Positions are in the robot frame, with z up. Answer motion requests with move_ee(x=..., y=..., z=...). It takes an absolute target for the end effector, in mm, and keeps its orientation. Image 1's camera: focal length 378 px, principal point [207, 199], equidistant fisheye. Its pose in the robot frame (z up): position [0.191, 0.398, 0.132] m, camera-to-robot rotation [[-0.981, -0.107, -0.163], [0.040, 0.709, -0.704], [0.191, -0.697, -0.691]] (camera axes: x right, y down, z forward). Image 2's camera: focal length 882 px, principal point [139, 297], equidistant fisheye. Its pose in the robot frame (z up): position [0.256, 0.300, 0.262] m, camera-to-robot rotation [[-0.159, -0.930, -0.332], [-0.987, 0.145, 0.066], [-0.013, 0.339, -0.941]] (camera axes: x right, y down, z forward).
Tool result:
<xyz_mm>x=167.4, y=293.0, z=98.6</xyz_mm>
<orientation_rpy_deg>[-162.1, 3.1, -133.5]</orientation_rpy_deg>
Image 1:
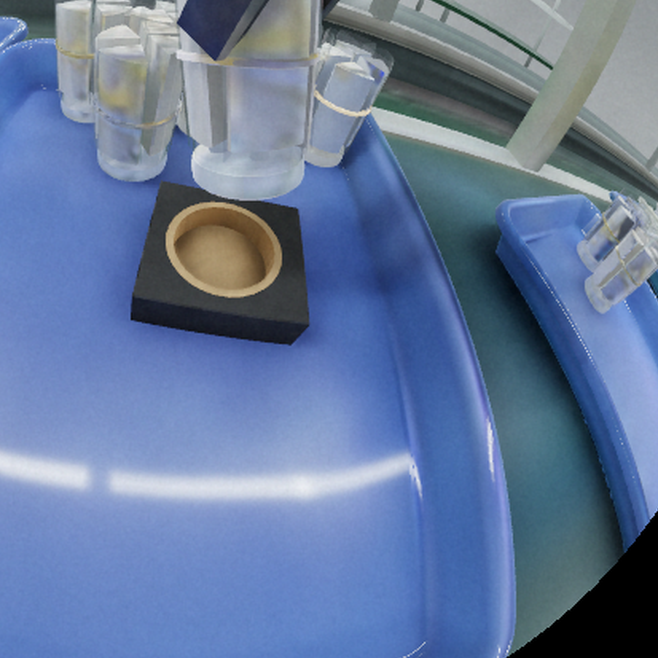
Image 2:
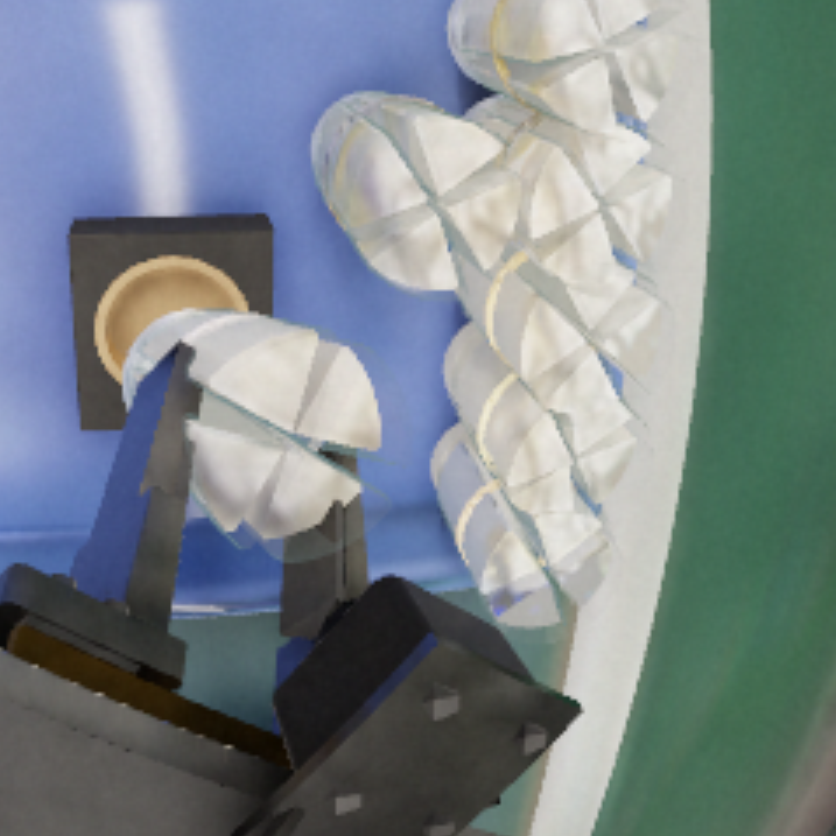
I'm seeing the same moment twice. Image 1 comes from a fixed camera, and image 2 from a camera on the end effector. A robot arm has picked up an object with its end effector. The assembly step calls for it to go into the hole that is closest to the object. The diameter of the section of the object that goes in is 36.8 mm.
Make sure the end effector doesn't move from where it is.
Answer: move_ee(x=167.4, y=293.0, z=98.6)
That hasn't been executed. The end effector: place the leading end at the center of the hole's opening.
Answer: move_ee(x=167.7, y=296.7, z=65.5)
